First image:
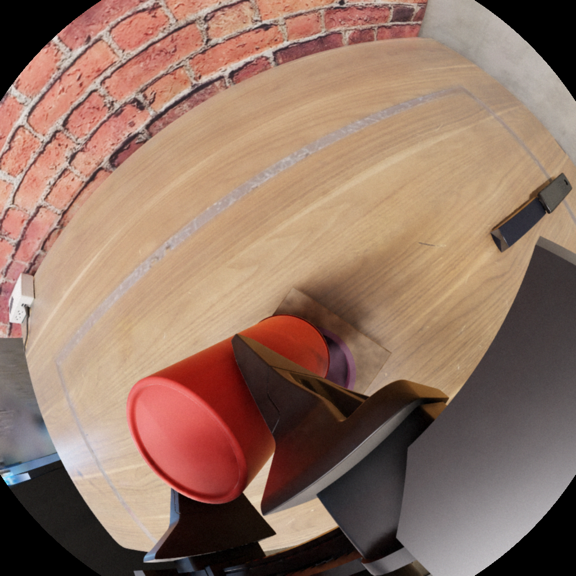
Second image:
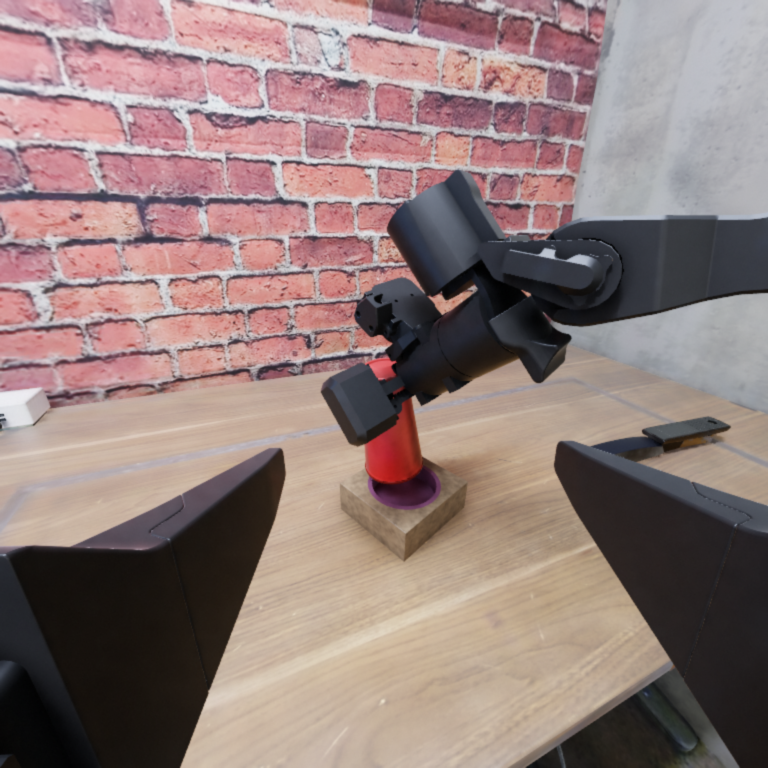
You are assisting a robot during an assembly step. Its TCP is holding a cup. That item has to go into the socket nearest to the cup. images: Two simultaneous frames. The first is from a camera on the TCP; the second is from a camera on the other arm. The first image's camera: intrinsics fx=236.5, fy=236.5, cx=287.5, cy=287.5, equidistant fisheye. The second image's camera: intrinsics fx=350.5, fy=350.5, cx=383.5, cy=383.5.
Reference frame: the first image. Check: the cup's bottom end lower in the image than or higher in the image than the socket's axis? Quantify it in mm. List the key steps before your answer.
Leading end at (285, 358), socket at (305, 375)
Gap along the axis ≈ 15.0 mm
Pushed straight in, it lands at (287, 356)
Its miss has a component of 18.8 px toward the top of the picture
Scale that way ≈ 1.09 px/mm
Offset = 18.8 / 1.09 = 17.2 mm
=> 17.2 mm higher
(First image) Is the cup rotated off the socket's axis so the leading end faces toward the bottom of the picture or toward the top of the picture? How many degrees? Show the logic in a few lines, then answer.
Leading end at (285, 358)
50 mm back along its center line: (264, 376)
If it were straight, that would be at (272, 368)
The difference has a component of 8.6 px toward the bottom of the picture
At about 1.53 px/mm, that's 8.6 / 1.53 = 5.6 mm
Its back end leans asin(5.6 / 50) = 6° that way, so its leading end points toward the top of the picture
=> 6° up
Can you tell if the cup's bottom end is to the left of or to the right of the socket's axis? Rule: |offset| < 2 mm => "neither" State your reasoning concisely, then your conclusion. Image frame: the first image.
Leading end at (285, 358), socket at (305, 375)
Gap along the axis ≈ 15.0 mm
Pushed straight in, it lands at (287, 356)
Its miss has a component of 17.4 px to the left
Scale that way ≈ 1.12 px/mm
Offset = 17.4 / 1.12 = 15.5 mm
=> left
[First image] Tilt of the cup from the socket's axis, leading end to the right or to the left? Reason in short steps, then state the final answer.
Leading end at (285, 358)
50 mm back along its center line: (264, 376)
If it were straight, that would be at (272, 368)
The difference has a component of 8.0 px to the left
At about 1.55 px/mm, that's 8.0 / 1.55 = 5.2 mm
Its back end leans asin(5.2 / 50) = 6° that way, so its leading end points to the right
=> right
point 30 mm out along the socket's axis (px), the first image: (302, 382)
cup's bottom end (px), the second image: (394, 463)
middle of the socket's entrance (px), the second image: (404, 482)
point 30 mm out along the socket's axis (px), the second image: (405, 463)
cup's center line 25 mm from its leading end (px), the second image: (392, 447)
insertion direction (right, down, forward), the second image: [-0.02, 0.91, 0.41]
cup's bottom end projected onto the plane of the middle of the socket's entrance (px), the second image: (393, 472)
